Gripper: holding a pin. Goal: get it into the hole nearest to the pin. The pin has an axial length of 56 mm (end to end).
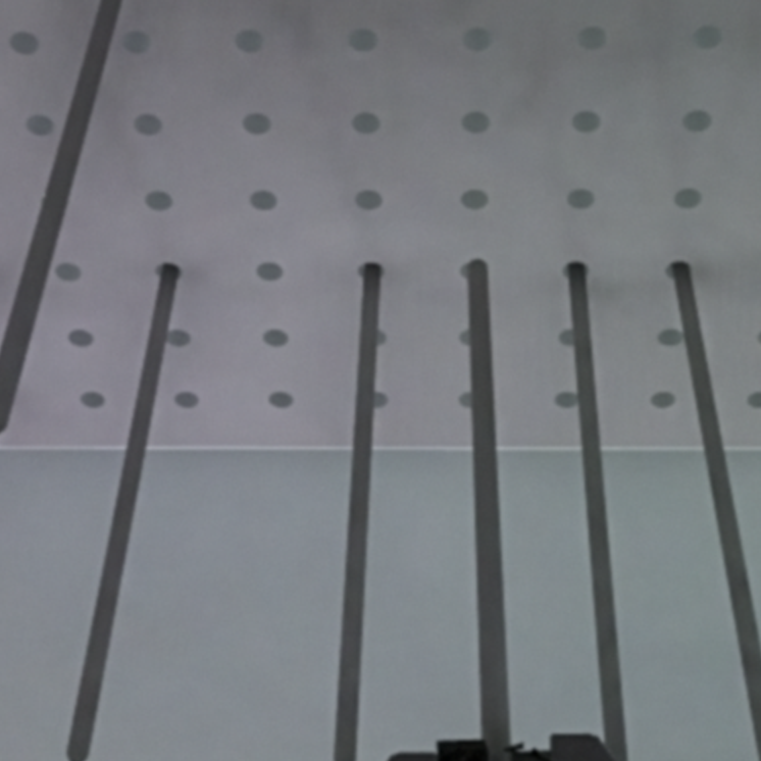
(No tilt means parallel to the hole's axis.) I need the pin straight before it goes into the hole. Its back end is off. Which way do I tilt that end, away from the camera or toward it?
Away from the camera.

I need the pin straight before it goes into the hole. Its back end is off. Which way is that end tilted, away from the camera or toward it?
Toward the camera.

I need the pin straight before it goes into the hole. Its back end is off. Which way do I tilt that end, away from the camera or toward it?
Away from the camera.
